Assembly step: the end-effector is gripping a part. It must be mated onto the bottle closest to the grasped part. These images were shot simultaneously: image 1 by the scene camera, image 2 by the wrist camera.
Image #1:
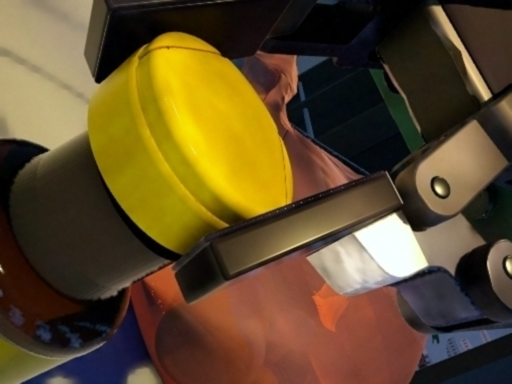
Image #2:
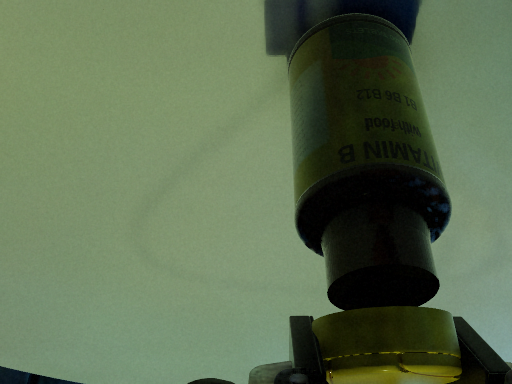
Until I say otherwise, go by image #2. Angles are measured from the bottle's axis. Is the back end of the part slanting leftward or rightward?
It slants leftward.
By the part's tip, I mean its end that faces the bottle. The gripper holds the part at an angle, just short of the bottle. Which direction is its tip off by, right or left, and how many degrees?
Right, 2 degrees
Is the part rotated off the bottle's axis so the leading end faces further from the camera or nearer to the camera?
Nearer
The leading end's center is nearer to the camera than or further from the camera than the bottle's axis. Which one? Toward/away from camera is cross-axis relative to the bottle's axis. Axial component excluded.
Further
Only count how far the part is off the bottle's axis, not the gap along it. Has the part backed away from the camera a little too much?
Yes
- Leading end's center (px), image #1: (171,163)
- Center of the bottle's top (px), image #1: (147,188)
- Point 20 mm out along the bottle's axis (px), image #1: (231,142)
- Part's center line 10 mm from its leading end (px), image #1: (209,138)
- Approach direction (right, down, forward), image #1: [-0.86, 0.44, 0.24]
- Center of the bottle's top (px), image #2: (382,291)
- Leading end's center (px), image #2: (380,321)
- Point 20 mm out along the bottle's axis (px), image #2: (392,358)
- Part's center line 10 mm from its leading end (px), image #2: (384,357)
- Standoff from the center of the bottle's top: 8.0 mm
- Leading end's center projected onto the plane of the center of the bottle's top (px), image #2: (376,295)
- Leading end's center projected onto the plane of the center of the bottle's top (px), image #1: (138,181)
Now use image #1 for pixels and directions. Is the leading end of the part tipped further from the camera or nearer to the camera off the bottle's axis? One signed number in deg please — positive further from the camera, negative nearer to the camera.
13
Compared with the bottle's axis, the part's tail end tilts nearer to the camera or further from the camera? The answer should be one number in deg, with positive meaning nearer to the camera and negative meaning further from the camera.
13
